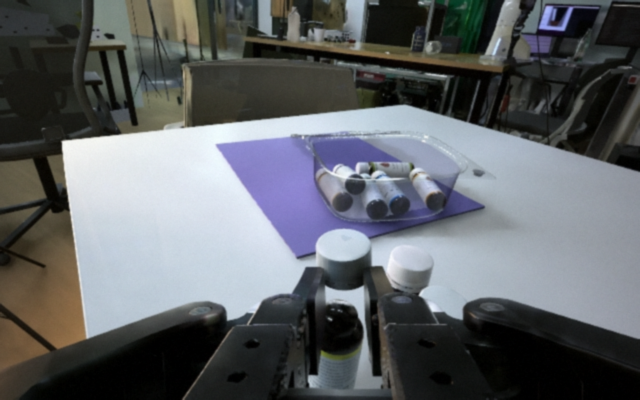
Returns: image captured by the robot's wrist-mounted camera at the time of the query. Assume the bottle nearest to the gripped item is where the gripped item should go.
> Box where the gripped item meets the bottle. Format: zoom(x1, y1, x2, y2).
zoom(260, 200, 420, 360)
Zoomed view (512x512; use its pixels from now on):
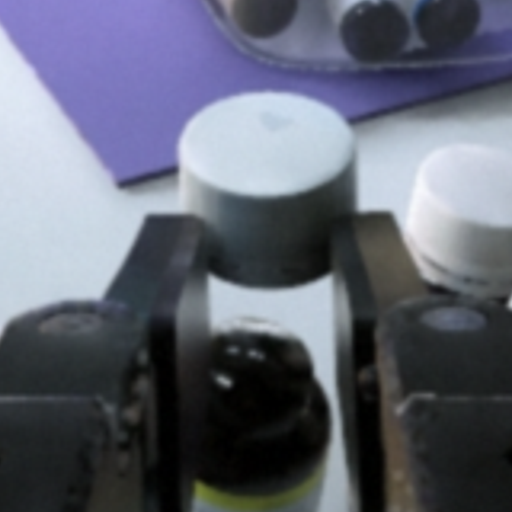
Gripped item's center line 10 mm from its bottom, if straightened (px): [278, 164]
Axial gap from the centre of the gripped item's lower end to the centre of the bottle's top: 21.0 mm
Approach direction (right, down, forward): [-0.07, 0.88, 0.47]
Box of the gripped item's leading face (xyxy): [184, 175, 357, 291]
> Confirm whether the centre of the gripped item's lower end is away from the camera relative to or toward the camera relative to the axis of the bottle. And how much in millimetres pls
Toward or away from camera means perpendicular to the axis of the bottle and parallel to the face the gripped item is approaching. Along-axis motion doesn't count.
1.9 mm away
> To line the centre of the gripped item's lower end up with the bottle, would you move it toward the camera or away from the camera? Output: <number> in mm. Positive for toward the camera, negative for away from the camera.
1.9
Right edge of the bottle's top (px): [314, 372]
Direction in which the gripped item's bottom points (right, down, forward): [0.06, 0.88, 0.48]
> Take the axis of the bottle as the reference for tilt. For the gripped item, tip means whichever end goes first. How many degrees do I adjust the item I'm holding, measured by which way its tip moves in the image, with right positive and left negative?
-7°
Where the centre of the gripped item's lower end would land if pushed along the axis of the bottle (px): [253, 351]
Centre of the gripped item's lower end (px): [269, 229]
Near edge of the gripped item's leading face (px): [261, 291]
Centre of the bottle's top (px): [253, 362]
